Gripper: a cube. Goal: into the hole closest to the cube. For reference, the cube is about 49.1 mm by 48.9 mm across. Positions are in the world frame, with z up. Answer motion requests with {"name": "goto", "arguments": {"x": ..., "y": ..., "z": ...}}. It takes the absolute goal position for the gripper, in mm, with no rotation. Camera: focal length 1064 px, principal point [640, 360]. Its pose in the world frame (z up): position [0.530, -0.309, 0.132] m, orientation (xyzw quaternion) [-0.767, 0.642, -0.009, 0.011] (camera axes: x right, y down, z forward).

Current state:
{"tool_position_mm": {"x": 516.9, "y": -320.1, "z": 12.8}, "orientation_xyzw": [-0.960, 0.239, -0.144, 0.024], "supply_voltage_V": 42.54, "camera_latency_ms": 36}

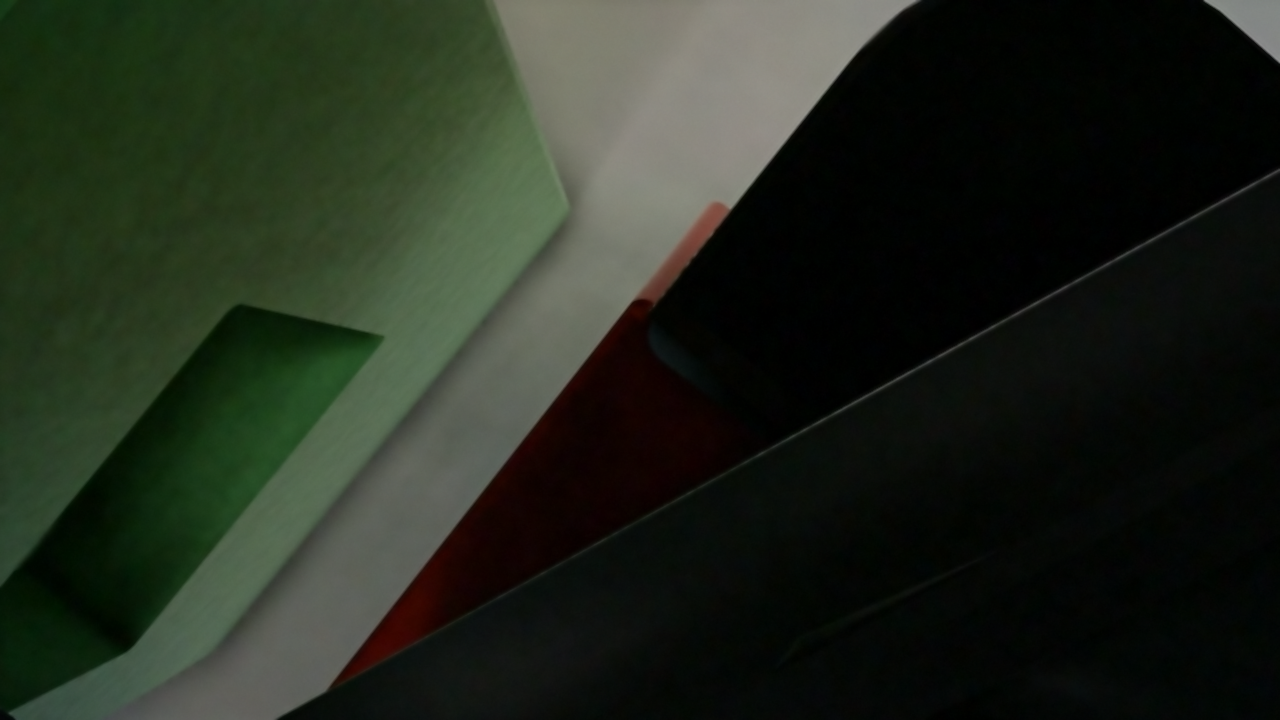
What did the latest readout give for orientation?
[-0.960, 0.239, -0.144, 0.024]
